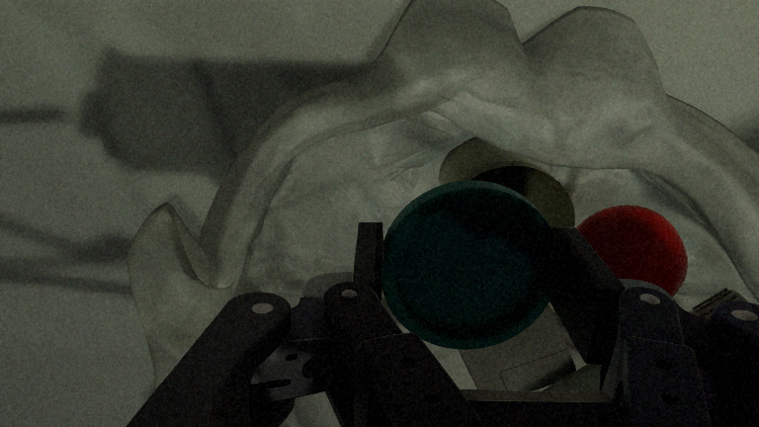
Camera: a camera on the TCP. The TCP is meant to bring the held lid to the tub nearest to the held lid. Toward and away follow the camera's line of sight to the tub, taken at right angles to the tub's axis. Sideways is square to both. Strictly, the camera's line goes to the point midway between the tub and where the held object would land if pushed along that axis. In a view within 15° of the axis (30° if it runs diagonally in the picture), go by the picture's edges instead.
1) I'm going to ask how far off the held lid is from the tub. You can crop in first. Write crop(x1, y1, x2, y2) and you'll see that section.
crop(210, 17, 620, 427)
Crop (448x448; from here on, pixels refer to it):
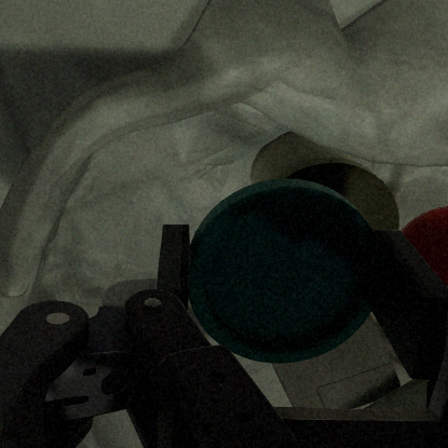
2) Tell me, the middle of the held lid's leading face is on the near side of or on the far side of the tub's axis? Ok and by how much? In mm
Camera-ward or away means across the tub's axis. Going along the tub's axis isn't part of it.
12 mm to the near side
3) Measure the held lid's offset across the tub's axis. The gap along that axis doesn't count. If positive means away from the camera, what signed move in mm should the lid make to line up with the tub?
+12 mm
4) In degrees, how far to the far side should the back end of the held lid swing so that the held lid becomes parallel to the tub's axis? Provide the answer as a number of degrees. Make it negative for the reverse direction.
+4
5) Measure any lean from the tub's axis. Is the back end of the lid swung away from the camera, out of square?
No
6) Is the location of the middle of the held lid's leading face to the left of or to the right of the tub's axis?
Left
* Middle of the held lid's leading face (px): (280, 268)
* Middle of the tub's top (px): (326, 231)
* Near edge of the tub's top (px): (301, 168)
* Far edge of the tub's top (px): (348, 289)
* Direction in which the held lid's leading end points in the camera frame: [-0.01, -0.35, 0.94]
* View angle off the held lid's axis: 27°
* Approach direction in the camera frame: [-0.02, -0.42, 0.91]
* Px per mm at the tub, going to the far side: 2.8
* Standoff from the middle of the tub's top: 31 mm
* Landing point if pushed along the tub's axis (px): (265, 219)
